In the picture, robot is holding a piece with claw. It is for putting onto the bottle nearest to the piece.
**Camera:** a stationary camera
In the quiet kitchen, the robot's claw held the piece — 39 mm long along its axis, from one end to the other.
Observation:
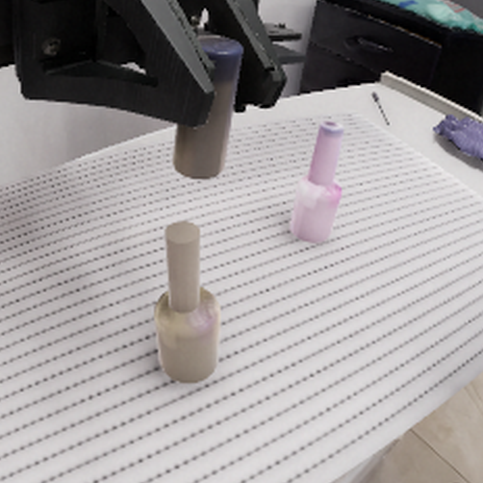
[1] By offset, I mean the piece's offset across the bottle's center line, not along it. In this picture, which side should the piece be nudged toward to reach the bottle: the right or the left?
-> It should be nudged toward the left.
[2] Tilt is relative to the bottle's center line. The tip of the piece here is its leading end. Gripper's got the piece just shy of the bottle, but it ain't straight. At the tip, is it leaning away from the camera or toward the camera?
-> Away
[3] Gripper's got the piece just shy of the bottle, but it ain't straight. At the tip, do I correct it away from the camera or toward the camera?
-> Toward
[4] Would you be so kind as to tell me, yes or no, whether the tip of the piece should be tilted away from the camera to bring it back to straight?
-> No
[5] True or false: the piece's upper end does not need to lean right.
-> true
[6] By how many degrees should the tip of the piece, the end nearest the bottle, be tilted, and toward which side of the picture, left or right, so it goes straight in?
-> 4° to the right
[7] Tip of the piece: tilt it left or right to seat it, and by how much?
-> Right by 4°
